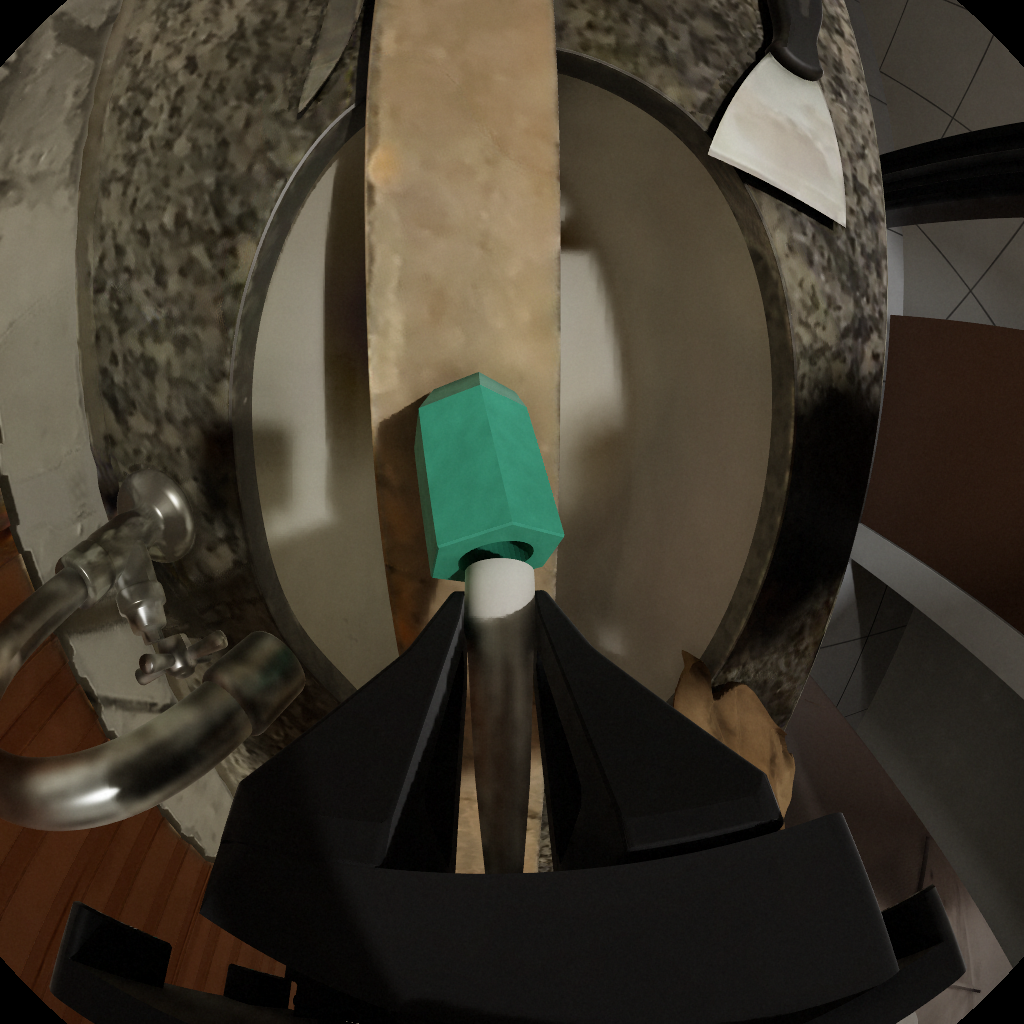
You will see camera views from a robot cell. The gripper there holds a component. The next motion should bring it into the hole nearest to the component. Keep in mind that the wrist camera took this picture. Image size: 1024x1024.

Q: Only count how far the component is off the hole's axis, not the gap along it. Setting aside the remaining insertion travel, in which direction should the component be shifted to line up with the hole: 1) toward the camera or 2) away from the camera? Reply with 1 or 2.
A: 1
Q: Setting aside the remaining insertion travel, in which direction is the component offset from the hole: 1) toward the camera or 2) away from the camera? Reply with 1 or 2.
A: 2
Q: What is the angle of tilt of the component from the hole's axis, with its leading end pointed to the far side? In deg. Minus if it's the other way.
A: 4
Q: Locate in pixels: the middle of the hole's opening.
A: [496, 558]
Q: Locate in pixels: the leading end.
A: [499, 573]
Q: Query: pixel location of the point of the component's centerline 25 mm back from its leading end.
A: [500, 674]
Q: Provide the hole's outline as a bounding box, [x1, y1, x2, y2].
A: [457, 540, 533, 573]
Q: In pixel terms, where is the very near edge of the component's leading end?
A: [496, 558]
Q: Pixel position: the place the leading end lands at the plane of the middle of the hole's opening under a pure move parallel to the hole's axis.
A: [497, 561]
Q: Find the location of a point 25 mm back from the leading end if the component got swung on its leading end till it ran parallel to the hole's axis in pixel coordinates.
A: [521, 673]
